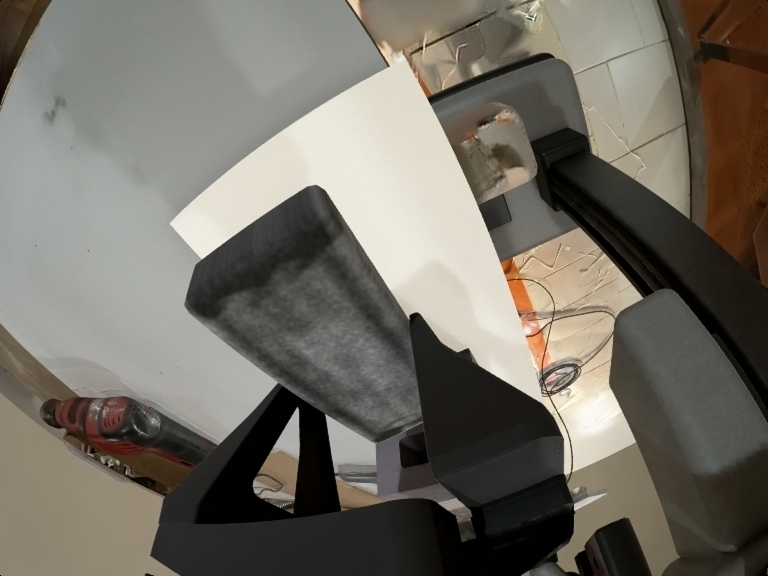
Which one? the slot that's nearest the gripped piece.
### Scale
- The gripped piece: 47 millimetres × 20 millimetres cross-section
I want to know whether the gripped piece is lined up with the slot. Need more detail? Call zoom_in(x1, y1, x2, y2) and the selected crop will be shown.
zoom_in(150, 80, 610, 540)
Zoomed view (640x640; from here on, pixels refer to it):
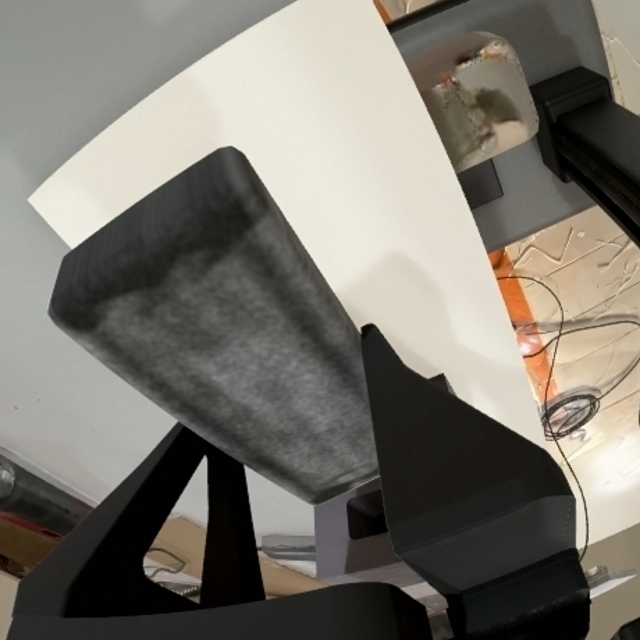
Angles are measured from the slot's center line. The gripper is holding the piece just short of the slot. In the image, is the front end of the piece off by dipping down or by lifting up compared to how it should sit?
up
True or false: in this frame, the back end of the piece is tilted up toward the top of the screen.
False
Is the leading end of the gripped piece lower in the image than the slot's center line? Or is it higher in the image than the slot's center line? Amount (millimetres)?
higher, 3.9 mm
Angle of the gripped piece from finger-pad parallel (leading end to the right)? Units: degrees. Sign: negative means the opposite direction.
0
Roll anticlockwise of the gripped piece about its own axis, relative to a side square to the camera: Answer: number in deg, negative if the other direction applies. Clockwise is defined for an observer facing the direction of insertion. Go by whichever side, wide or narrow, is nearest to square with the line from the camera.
-22
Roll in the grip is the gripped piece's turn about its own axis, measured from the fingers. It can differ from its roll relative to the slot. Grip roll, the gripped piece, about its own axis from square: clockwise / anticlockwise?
anticlockwise
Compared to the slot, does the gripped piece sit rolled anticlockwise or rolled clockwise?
anticlockwise
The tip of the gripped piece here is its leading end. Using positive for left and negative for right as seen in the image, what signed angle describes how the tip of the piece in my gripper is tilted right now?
5°
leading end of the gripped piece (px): (362, 460)
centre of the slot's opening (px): (397, 506)
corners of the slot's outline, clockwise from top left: (345, 499), (446, 467), (456, 511), (349, 541)
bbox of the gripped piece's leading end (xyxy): [301, 410, 429, 508]
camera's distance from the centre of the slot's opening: 20.1 cm
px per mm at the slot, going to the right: 2.3
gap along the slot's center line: 39.4 mm
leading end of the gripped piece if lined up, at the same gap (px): (356, 471)
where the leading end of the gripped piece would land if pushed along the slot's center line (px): (402, 496)
